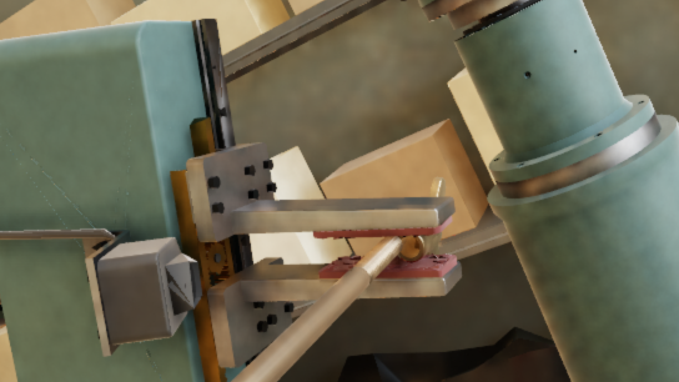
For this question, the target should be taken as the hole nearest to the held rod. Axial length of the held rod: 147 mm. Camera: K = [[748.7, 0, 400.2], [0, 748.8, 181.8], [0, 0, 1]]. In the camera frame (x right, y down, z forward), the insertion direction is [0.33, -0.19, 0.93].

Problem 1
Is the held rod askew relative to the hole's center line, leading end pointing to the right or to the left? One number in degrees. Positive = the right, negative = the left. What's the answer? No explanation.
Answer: 1.0

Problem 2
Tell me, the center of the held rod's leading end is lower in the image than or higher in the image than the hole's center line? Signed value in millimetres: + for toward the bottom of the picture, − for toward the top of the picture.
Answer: -1.0

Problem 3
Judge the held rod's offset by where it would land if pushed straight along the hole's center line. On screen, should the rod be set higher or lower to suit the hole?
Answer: lower

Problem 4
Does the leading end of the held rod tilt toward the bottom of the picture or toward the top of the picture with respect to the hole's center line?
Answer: up

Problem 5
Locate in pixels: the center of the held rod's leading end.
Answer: [393, 243]

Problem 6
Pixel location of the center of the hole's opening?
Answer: [409, 247]

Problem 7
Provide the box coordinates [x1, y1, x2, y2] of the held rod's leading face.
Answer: [383, 233, 403, 253]

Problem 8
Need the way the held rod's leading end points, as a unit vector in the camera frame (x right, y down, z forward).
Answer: [0.34, -0.28, 0.90]

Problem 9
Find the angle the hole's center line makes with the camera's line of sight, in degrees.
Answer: 24.5

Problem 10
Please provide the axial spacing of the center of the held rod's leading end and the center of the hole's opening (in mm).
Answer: 1.2

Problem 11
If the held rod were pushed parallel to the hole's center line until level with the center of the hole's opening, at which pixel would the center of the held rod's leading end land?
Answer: [394, 242]
